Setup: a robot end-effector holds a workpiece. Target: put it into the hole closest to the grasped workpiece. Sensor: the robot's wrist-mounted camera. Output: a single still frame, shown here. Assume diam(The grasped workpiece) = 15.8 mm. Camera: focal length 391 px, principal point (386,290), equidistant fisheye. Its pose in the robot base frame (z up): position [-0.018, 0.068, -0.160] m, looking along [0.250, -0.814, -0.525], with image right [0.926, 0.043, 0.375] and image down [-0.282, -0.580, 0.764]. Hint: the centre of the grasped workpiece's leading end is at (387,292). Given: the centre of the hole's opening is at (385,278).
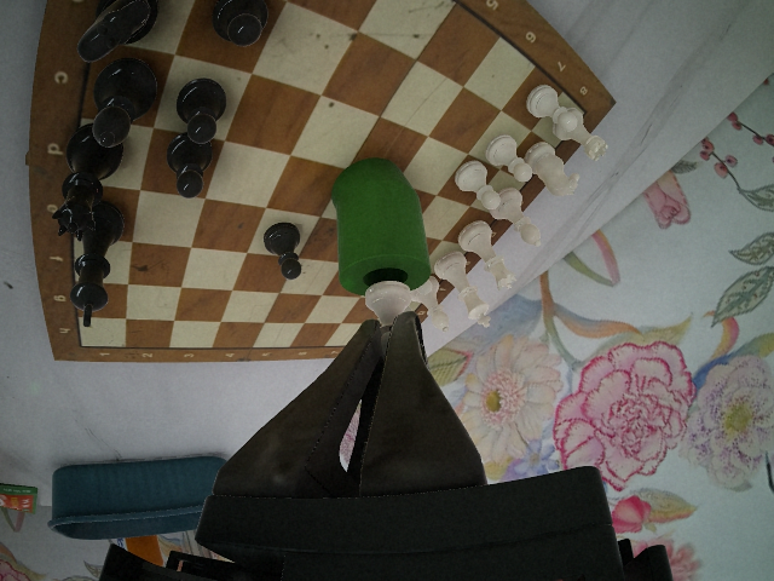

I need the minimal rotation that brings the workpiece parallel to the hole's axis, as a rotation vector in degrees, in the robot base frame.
[5, 2, 2]
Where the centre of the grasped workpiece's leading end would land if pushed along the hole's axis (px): (385,273)
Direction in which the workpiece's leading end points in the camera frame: [-0.07, -0.86, 0.50]
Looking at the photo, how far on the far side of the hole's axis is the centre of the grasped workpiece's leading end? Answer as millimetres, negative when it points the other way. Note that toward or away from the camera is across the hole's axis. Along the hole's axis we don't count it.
-4
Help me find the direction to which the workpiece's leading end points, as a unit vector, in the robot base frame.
[0.30, 0.09, -0.95]
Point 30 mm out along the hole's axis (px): (393,358)
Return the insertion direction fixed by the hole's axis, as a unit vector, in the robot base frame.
[0.27, 0.19, -0.94]
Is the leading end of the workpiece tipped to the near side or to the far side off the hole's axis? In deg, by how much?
Far side, 6°
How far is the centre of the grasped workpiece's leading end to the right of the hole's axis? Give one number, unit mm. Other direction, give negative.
0
